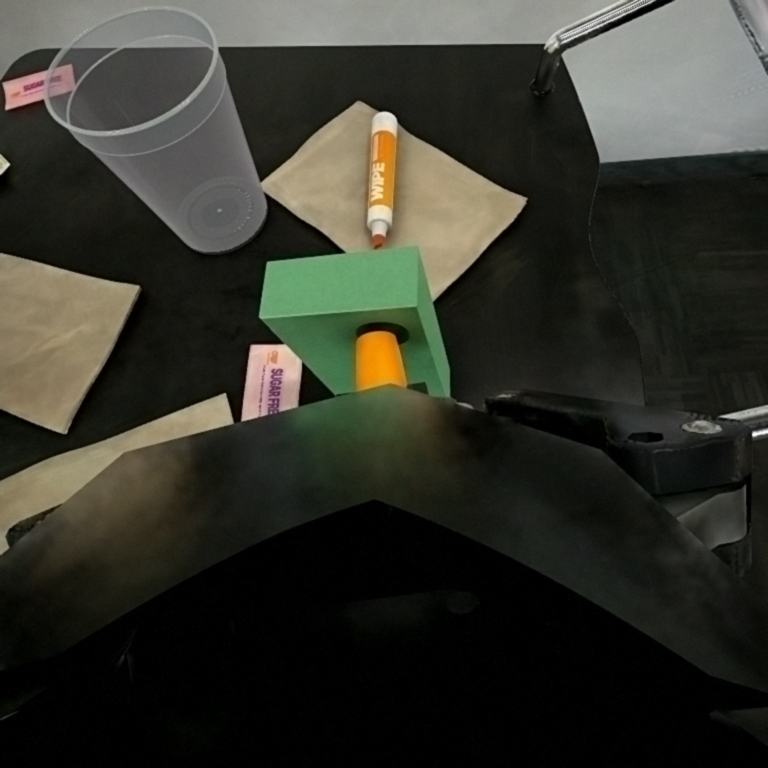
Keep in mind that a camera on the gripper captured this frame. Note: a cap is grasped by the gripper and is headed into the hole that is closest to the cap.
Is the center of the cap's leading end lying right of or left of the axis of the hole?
left

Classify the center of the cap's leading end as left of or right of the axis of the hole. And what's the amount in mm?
3 mm left

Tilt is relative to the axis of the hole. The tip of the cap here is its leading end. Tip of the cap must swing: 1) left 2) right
2

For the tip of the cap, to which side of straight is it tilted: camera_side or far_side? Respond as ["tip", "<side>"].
["tip", "camera_side"]

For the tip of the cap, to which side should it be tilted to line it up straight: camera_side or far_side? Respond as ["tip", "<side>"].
["tip", "far_side"]

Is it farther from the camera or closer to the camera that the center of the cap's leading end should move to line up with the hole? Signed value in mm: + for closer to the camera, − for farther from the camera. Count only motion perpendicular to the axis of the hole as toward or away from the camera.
-3

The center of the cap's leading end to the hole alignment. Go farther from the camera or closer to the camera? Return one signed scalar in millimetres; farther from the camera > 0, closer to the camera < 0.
3
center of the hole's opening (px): (382, 334)
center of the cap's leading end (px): (376, 338)
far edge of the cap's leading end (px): (375, 346)
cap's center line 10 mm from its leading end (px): (379, 363)
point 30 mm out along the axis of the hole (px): (379, 409)
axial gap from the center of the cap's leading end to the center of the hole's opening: 3 mm
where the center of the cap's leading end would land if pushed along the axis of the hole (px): (376, 330)
